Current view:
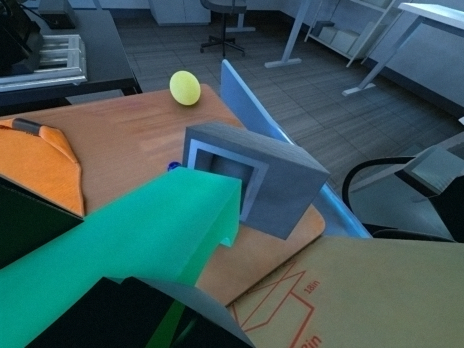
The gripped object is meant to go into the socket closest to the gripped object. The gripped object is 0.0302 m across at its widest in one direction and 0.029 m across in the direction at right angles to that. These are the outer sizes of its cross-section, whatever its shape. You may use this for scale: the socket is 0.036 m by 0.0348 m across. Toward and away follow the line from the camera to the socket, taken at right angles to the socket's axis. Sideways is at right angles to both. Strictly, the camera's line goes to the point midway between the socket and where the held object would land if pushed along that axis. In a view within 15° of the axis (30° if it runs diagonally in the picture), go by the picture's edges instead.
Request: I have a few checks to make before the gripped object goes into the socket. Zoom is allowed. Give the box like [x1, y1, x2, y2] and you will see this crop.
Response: [90, 110, 290, 310]
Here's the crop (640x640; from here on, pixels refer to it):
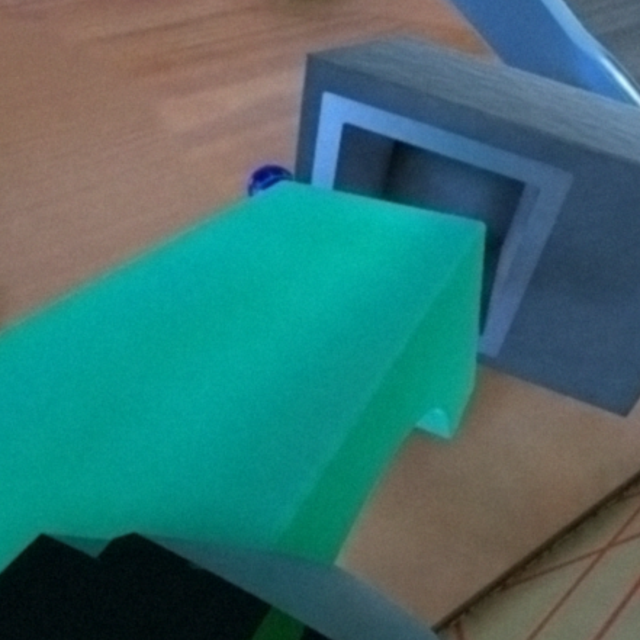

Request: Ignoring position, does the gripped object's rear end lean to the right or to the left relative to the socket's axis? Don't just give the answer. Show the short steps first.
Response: Leading end at [383, 284]
30 mm back along its center line: [218, 474]
If it were straight, that would be at [261, 481]
The difference has a component of 42.1 px to the left
At about 11.37 px/mm, that's 42.1 / 11.37 = 3.7 mm
Its rear end leans asin(3.7 / 30) = 7° that way, so its leading end points to the right
Final answer: Left

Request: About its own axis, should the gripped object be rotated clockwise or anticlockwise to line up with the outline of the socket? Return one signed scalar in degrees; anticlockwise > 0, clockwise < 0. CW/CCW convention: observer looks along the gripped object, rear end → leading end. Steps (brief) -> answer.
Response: Across its leading end, its midline runs from [298, 260] to [480, 311]
Matched to the socket, that would run from [297, 243] to [476, 329]
So it's rolled about 13° anticlockwise
Final answer: -13

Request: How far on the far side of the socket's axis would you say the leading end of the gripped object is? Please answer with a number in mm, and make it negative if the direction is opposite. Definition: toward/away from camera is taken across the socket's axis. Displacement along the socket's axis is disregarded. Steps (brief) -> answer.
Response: Leading end at [383, 284], socket at [418, 237]
Gap along the axis ≈ 19.0 mm
Pushed straight in, it lands at [418, 226]
Its miss has a component of 9.9 px nearer to the camera
Scale that way ≈ 4.53 px/mm
Offset = 9.9 / 4.53 = 2.2 mm
Final answer: -2.2

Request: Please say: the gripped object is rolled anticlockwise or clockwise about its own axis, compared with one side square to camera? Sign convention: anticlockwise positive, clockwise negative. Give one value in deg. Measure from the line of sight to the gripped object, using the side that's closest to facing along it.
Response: +34

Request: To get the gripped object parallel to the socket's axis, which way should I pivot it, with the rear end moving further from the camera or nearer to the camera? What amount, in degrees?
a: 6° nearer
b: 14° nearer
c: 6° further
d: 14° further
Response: a

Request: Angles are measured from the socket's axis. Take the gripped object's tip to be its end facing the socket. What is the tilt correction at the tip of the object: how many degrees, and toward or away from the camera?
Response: 6° away from the camera
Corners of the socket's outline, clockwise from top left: [343, 121], [541, 187], [482, 336], [318, 277]
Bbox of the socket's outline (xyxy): [318, 121, 541, 336]
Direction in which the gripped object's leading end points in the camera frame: [0.36, -0.42, 0.83]
